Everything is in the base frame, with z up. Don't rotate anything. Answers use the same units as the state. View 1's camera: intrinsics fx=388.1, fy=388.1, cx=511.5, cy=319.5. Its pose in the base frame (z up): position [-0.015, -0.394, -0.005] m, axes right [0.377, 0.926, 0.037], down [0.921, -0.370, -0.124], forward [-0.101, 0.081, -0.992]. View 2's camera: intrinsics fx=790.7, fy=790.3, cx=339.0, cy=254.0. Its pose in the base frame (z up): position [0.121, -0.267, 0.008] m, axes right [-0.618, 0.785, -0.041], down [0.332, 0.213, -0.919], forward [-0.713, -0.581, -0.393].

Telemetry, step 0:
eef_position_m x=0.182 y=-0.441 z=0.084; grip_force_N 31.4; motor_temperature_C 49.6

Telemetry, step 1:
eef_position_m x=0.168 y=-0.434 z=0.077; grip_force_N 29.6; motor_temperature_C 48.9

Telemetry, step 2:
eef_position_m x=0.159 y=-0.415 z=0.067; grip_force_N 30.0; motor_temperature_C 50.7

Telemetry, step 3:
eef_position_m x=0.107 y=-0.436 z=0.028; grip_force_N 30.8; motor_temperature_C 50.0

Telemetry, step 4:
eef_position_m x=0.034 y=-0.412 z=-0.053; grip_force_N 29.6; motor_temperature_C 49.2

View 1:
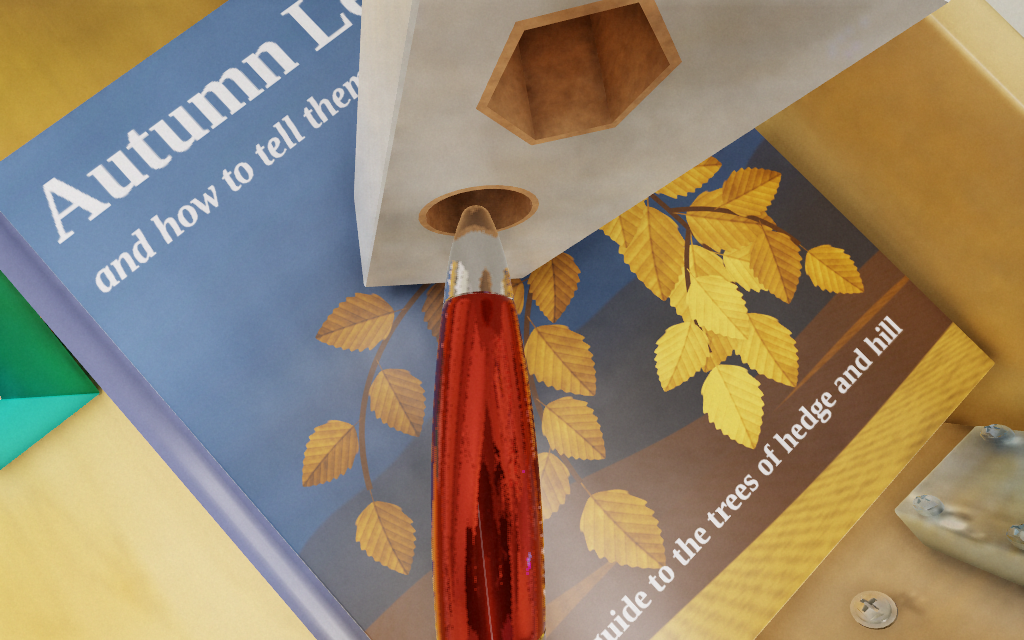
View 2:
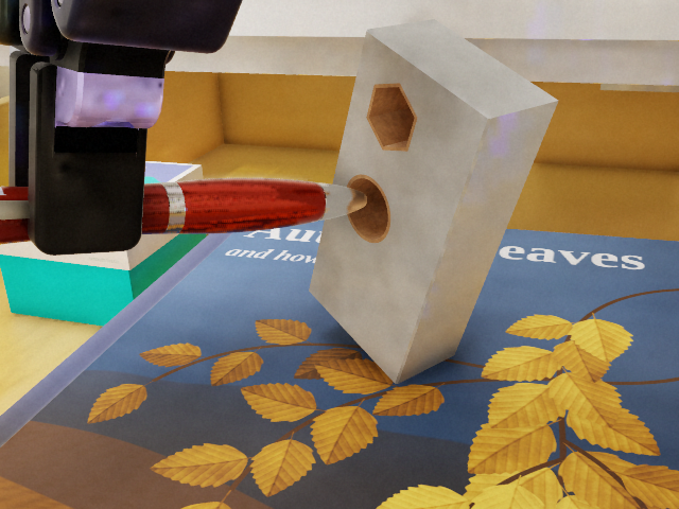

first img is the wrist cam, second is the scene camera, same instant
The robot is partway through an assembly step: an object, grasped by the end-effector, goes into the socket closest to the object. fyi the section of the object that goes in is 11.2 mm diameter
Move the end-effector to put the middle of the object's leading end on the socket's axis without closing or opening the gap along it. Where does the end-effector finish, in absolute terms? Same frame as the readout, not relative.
x=0.034 y=-0.411 z=-0.056

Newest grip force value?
29.6 N

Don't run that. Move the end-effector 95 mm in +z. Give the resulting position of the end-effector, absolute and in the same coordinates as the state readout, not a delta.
x=0.034 y=-0.412 z=0.042
